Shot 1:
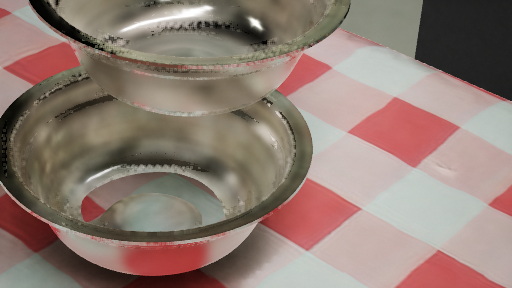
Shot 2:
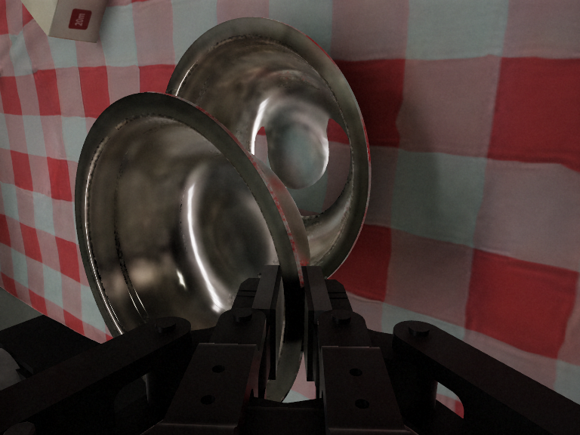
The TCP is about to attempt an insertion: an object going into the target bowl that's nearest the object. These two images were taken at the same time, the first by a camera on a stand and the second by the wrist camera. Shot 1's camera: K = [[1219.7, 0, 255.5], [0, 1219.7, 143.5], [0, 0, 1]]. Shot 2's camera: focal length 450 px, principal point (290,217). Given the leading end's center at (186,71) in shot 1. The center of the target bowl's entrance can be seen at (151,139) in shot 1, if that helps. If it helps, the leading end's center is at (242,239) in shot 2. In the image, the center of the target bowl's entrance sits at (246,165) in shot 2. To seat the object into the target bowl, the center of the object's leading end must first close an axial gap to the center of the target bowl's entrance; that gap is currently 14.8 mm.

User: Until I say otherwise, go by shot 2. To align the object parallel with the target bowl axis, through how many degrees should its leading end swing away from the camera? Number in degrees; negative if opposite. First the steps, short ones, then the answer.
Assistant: If it were straight, the object would be seen about 47° from end-on
It's seen about 47° from end-on
Its rear end leans 47 - 47 = 0°
So: 0
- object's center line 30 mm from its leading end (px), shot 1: (188,10)
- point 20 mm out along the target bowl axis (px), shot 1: (151,99)
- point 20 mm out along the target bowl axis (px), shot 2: (216,170)
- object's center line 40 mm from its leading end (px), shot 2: (173,266)
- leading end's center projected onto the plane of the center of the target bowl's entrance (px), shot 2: (263,231)
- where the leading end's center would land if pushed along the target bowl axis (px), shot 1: (185,99)
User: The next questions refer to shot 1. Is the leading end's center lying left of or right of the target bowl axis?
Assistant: right
